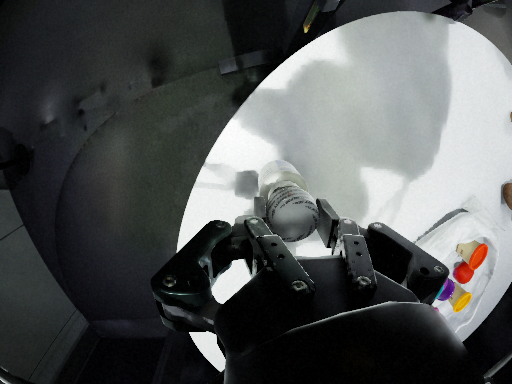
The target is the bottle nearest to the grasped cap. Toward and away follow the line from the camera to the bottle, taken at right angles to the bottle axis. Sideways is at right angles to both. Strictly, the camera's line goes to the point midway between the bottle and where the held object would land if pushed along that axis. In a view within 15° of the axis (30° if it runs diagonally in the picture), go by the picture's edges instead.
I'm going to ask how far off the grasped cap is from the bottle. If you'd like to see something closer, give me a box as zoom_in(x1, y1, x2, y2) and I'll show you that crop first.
zoom_in(240, 150, 340, 250)
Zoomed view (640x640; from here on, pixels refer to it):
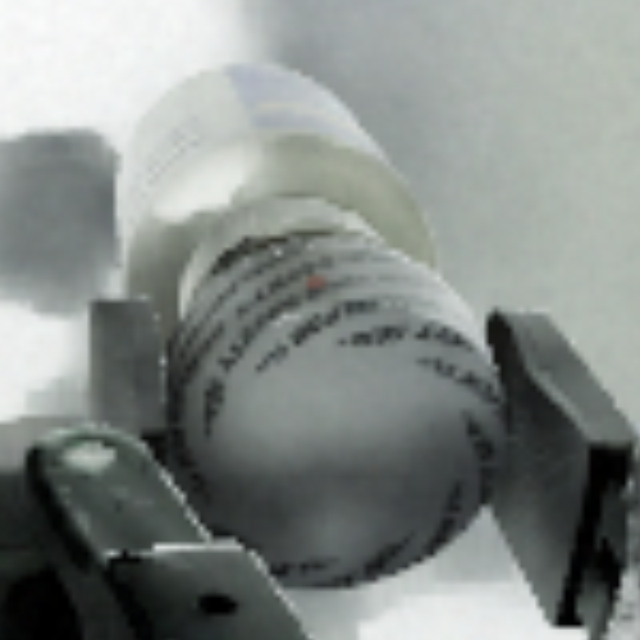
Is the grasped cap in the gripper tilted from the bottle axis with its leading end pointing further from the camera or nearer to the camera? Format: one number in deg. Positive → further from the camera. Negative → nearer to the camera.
-10.7
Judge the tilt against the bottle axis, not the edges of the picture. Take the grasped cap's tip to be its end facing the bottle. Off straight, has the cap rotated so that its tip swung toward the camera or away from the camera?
Toward the camera
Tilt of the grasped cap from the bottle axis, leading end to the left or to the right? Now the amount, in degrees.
4.0° right
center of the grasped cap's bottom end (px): [316, 372]
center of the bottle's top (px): [304, 343]
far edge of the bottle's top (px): [345, 449]
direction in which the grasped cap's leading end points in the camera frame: [-0.01, -0.49, 0.87]
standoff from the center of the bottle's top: 15.0 mm
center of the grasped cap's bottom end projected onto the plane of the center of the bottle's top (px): [299, 329]
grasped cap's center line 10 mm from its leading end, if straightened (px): [328, 404]
